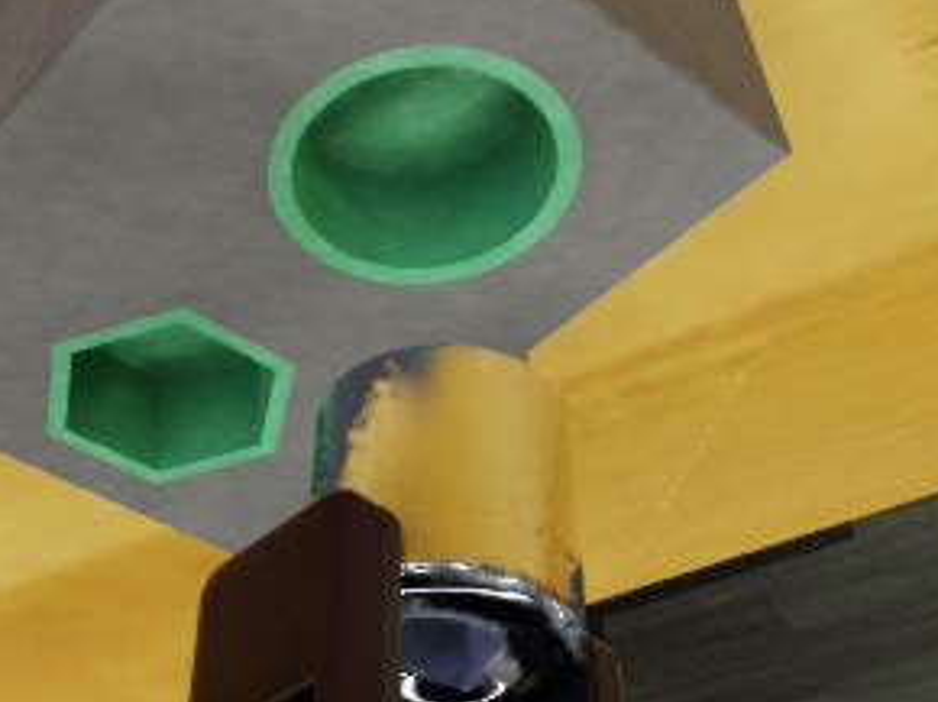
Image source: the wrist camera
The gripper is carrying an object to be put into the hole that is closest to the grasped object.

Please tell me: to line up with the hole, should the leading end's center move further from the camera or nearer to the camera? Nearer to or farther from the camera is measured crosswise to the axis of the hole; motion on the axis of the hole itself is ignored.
nearer

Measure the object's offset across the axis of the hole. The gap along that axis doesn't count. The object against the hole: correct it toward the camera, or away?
toward the camera

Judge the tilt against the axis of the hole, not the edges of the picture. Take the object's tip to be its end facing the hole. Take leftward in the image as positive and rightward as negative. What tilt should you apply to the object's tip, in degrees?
6°
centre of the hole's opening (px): [424, 173]
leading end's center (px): [445, 429]
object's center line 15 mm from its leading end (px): [442, 545]
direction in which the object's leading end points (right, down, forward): [0.08, -0.73, 0.68]
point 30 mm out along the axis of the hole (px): [447, 366]
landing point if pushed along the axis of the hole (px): [421, 219]
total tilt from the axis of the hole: 6°
